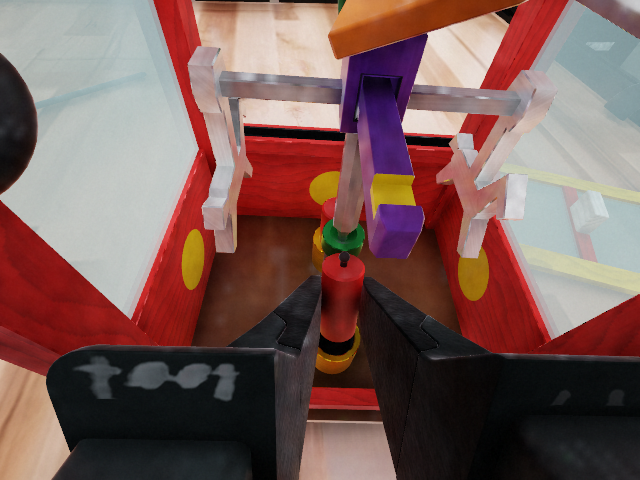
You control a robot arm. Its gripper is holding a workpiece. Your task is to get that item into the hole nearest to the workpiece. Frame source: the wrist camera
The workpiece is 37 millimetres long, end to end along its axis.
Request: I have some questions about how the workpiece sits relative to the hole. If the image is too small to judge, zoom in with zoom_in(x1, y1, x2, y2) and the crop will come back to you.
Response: zoom_in(260, 230, 440, 410)
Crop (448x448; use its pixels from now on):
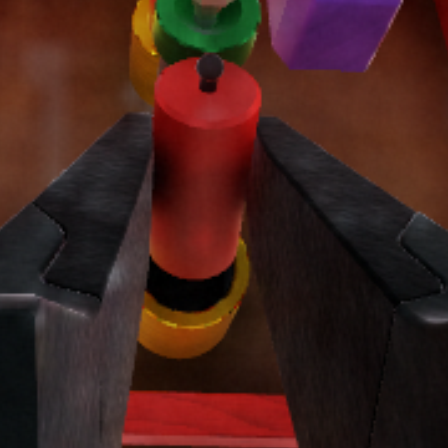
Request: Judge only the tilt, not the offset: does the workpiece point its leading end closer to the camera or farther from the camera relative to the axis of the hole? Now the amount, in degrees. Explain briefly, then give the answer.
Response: If it were straight, the workpiece would be seen about 22° from end-on
It's seen about 38° from end-on
Its tail end leans 38 - 22 = 16° farther from the camera, so its leading end points closer to the camera
Answer: Closer, 16°
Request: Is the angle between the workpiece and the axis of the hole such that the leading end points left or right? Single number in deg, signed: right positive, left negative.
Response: 6
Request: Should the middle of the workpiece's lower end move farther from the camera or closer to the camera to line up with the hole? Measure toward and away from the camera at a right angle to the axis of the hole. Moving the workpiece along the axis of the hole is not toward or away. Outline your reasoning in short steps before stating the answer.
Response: Leading end at (191, 243), hole at (187, 262)
Gap along the axis ≈ 4.3 mm
Pushed straight in, it lands at (189, 253)
Its miss has a component of 9.4 px farther from the camera
Scale that way ≈ 6.1 px/mm
Offset = 9.4 / 6.1 = 1.5 mm
Answer: Closer
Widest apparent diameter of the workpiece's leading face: 91 px
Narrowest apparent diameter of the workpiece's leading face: 73 px
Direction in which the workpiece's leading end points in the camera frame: [-0.03, 0.80, 0.59]
